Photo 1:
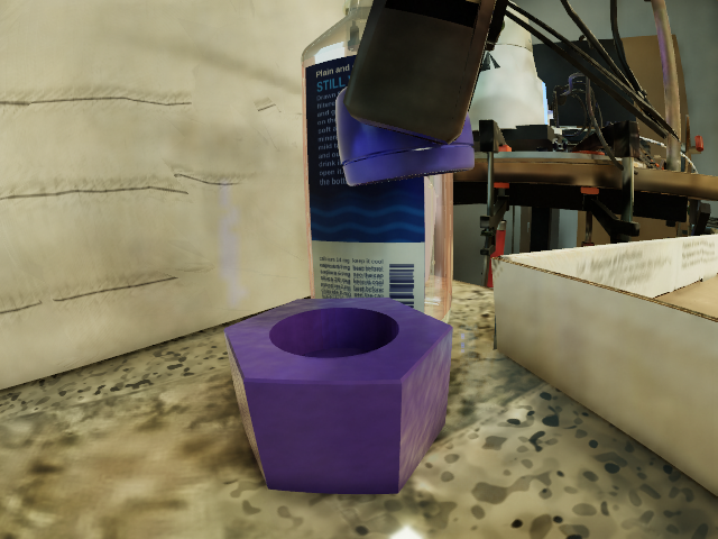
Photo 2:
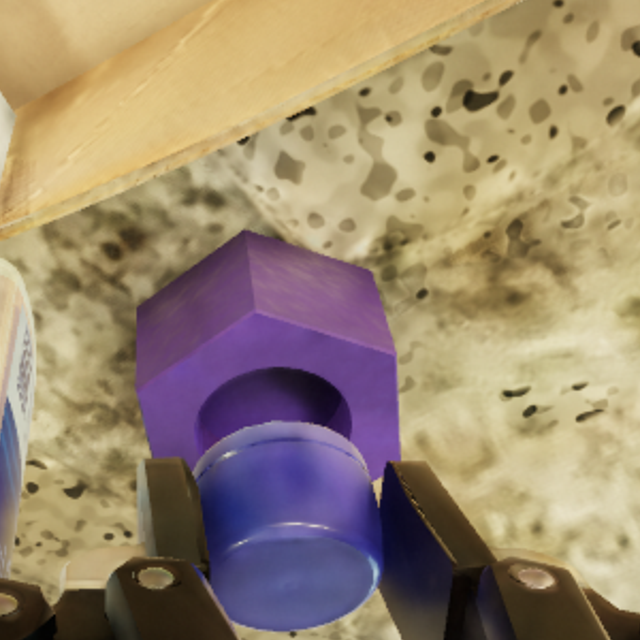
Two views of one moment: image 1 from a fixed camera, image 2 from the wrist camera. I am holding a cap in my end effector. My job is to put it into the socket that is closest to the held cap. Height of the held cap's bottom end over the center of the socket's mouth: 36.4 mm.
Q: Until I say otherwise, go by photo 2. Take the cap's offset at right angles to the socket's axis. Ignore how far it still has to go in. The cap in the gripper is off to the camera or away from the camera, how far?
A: To the camera, 19.6 mm.
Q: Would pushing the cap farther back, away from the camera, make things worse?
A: No
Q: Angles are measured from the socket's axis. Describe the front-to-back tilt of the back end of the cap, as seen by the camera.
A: Leaning away from the camera
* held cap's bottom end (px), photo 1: [411, 177]
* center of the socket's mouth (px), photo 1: [334, 328]
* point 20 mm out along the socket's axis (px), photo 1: [329, 249]
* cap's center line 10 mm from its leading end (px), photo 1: [404, 134]
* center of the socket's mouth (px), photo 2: [272, 431]
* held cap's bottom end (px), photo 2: [277, 480]
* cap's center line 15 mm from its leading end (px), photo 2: [286, 551]
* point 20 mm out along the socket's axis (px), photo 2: [281, 497]
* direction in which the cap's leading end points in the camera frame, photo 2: [-0.04, -0.74, 0.68]
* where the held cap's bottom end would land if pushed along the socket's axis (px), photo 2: [260, 354]
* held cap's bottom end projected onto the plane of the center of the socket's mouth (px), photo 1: [412, 326]
